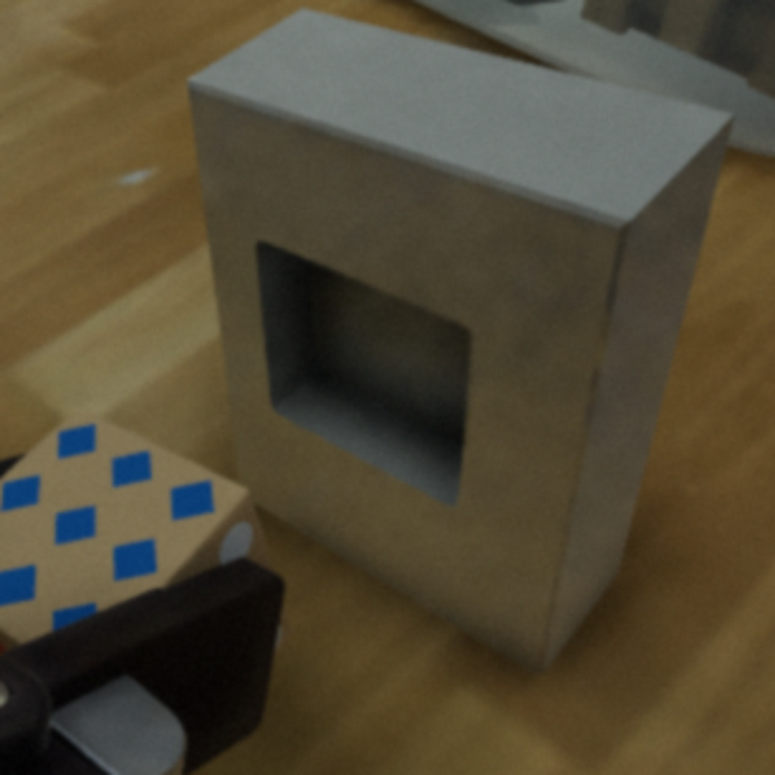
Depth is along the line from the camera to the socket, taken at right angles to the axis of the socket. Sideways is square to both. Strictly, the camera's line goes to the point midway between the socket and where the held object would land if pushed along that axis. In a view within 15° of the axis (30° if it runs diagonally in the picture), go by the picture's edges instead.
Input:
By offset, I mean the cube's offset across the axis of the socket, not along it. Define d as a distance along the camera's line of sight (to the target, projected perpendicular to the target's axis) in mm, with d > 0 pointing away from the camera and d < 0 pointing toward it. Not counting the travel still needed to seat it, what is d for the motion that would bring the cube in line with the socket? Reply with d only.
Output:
-9

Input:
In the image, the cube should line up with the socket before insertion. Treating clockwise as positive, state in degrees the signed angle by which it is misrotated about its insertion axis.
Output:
-5°

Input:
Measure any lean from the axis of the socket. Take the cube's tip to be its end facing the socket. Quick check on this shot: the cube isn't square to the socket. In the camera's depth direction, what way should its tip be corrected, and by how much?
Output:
Away from the camera, 4°

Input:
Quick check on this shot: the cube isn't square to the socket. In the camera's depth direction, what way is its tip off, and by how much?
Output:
Toward the camera, 4°

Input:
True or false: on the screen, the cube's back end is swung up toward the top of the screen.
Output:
False

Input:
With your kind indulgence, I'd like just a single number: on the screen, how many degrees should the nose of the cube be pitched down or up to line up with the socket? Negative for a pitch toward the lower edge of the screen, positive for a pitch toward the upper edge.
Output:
-3°
